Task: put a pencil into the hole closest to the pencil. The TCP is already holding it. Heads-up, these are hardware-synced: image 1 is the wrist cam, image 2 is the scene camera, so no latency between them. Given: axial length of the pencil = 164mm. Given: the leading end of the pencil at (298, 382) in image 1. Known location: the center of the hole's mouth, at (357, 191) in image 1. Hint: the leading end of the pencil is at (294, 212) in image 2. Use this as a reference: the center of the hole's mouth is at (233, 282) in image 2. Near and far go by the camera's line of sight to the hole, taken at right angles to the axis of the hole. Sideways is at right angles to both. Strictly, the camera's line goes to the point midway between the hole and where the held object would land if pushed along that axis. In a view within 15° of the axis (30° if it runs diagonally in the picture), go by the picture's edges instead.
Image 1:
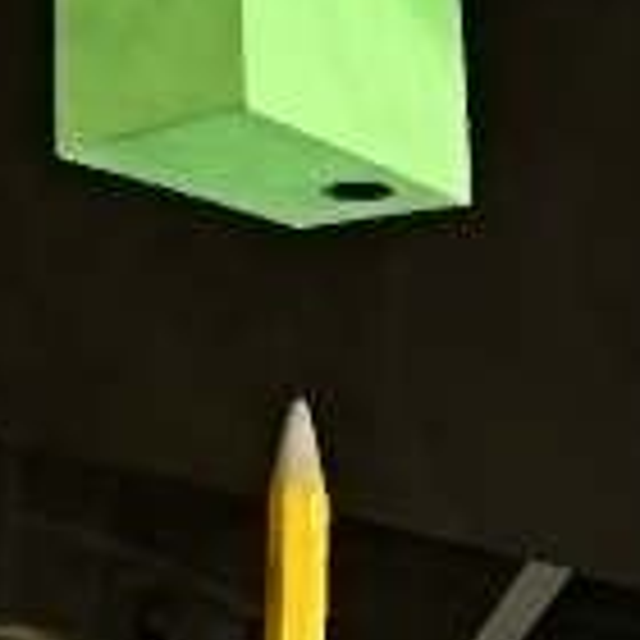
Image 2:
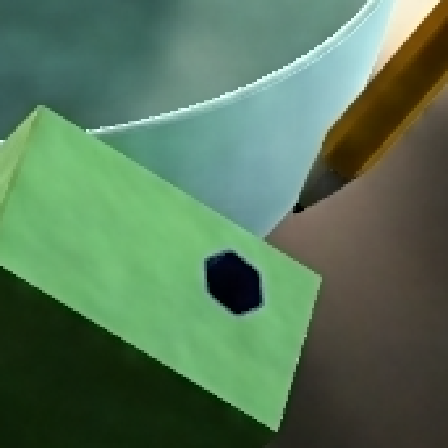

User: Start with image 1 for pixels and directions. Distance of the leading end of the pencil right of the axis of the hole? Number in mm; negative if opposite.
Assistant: -8.0
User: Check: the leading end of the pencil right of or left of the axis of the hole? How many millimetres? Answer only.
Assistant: 8.0 mm left
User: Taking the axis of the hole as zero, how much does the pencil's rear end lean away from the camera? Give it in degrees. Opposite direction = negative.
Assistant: -5
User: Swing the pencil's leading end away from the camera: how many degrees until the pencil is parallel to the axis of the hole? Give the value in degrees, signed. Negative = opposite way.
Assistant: -5
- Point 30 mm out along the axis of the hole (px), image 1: (360, 413)
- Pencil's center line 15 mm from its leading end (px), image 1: (297, 496)
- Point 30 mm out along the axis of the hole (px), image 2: (349, 181)
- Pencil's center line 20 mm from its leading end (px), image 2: (368, 128)
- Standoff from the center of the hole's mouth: 26.1 mm
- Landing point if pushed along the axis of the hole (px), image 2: (194, 300)
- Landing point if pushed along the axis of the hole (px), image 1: (296, 190)
